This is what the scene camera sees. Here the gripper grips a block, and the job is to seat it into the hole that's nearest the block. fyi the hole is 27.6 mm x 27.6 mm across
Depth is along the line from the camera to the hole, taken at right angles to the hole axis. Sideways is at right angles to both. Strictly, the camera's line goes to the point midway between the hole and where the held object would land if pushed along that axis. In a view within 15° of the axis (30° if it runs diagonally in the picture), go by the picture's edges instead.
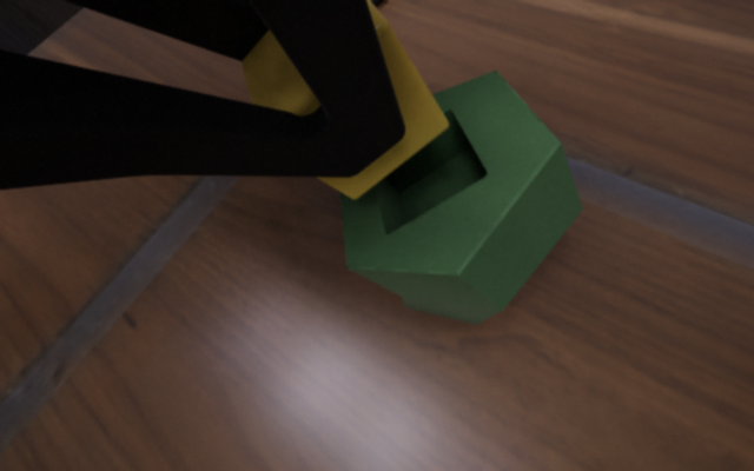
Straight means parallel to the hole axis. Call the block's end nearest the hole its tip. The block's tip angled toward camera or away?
away

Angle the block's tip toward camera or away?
toward

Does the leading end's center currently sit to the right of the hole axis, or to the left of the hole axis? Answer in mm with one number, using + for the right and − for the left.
-1

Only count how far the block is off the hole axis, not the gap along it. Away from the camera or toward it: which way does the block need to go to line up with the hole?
toward

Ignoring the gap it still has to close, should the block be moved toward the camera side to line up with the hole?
Yes

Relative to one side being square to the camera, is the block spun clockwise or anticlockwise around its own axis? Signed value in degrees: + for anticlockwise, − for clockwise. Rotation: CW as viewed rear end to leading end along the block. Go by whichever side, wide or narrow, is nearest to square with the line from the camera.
-10

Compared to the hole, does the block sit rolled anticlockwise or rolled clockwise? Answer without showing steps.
Anticlockwise
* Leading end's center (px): (379, 129)
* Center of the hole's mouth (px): (419, 169)
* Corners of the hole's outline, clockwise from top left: (371, 166), (450, 108), (488, 174), (385, 236)
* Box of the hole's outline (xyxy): [371, 108, 488, 236]
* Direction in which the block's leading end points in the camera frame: [0.53, 0.27, 0.80]
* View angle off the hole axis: 50°
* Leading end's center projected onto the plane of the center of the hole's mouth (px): (411, 164)
